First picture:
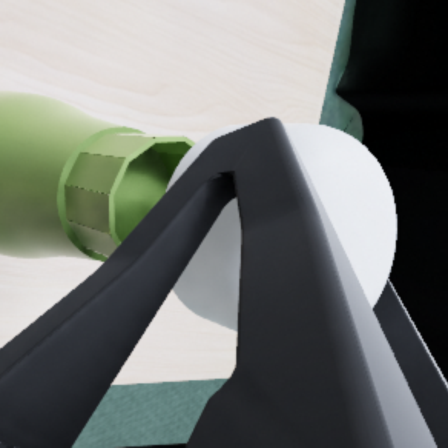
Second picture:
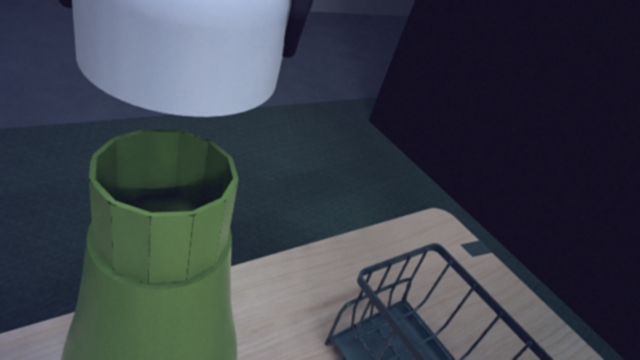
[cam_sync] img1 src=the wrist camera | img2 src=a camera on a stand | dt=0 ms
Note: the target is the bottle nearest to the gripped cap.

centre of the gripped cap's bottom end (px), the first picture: [239, 223]
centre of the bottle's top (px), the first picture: [171, 206]
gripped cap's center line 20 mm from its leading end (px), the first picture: [310, 238]
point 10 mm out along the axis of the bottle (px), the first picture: [194, 211]
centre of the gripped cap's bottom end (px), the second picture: [183, 64]
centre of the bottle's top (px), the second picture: [167, 168]
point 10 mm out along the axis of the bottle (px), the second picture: [168, 136]
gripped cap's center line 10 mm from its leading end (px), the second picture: [186, 22]
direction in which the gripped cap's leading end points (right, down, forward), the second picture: [-0.25, 0.76, 0.61]
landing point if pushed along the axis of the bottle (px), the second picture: [176, 165]
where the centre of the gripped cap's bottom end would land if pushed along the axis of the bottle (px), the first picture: [163, 206]

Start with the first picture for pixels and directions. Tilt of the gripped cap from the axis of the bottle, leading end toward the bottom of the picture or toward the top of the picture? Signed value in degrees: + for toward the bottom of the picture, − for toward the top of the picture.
1

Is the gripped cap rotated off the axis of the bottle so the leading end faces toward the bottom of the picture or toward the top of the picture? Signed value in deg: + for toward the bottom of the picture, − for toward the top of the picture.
1

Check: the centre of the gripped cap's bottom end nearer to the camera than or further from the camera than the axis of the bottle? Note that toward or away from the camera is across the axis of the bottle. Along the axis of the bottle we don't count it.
nearer

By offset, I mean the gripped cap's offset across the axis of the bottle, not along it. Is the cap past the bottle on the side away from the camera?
No

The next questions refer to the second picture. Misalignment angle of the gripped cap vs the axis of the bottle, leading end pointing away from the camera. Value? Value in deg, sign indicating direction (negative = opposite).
1
